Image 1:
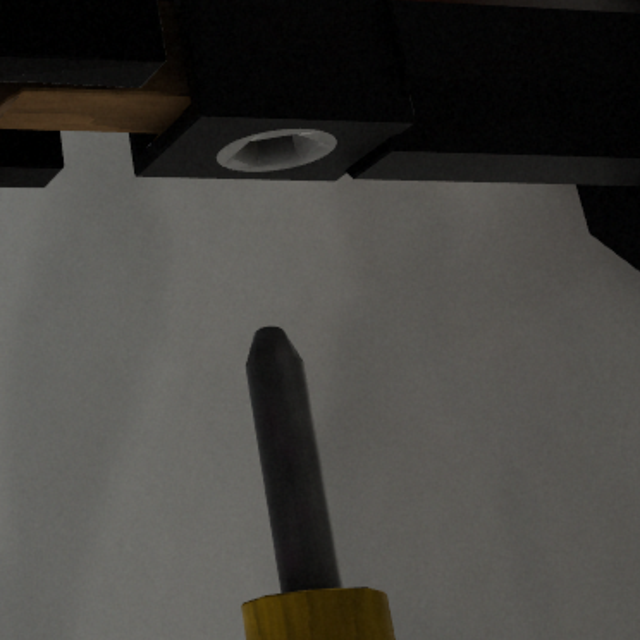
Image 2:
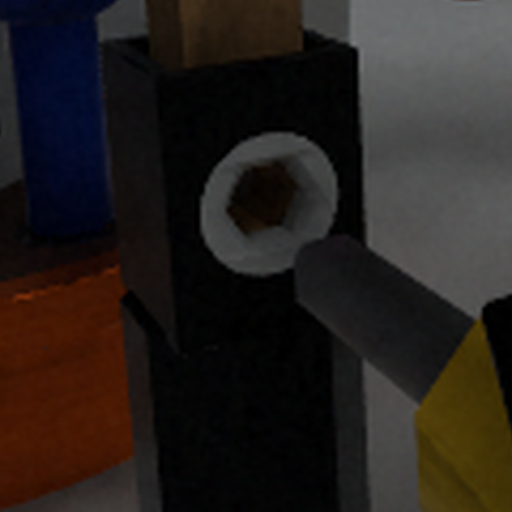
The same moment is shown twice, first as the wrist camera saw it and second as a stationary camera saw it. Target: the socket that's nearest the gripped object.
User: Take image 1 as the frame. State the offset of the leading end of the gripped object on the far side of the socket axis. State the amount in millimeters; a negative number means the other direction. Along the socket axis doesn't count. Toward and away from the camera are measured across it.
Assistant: 3
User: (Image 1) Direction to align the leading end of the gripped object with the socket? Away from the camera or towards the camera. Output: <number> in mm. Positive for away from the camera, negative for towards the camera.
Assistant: -3
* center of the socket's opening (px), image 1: (276, 150)
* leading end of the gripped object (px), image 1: (268, 328)
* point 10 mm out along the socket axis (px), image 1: (291, 233)
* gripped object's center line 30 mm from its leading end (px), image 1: (316, 615)
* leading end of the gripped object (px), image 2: (310, 258)
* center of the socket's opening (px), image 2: (271, 204)
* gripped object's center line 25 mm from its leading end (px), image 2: (491, 394)
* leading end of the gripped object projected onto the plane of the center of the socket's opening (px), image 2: (222, 188)
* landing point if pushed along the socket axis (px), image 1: (239, 164)
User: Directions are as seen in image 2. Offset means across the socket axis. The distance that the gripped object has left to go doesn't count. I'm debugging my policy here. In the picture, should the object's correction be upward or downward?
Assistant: Downward
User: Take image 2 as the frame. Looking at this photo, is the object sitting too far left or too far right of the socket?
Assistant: It's sitting too far left.
